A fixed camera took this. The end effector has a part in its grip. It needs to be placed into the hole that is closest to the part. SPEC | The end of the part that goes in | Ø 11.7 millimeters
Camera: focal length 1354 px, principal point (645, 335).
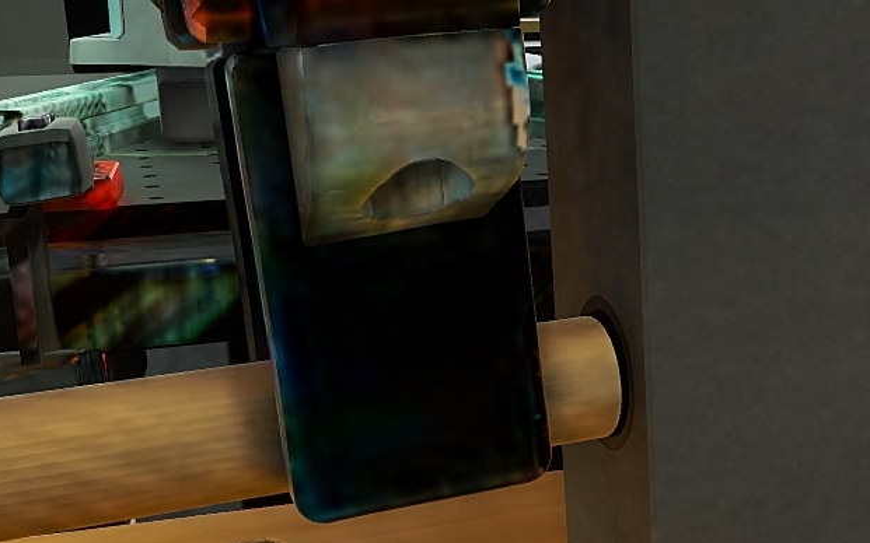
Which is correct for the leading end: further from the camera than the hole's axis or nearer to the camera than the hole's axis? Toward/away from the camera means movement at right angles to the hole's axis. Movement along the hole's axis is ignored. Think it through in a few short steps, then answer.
Leading end at (601, 375), hole at (603, 373)
Gap along the axis ≈ 2.6 mm
Pushed straight in, it lands at (627, 372)
Its miss has a component of 23.1 px nearer to the camera
Scale that way ≈ 3.66 px/mm
Offset = 23.1 / 3.66 = 6.3 mm
So: nearer

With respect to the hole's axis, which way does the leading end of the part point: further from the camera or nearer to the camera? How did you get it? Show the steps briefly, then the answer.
If it were straight, the part would be seen about 70° from end-on
It's seen about 71° from end-on
Its rear end leans 71 - 70 = 1° further from the camera, so its leading end points nearer to the camera
So: nearer

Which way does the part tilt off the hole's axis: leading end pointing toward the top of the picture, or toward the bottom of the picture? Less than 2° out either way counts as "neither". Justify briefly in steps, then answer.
Leading end at (601, 375)
50 mm back along its center line: (30, 466)
If it were straight, that would be at (27, 454)
The difference has a component of 13.2 px toward the bottom of the picture
At about 12.29 px/mm, that's 13.2 / 12.29 = 1.1 mm
Its rear end leans asin(1.1 / 50) = 1° that way, so its leading end points toward the top of the picture
So: neither

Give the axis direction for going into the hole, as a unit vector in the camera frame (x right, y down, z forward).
[0.92, -0.12, 0.38]

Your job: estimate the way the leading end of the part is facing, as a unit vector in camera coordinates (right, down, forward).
[0.92, -0.14, 0.36]

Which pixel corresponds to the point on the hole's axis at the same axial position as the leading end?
(579, 376)

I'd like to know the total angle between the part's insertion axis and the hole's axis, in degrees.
2°
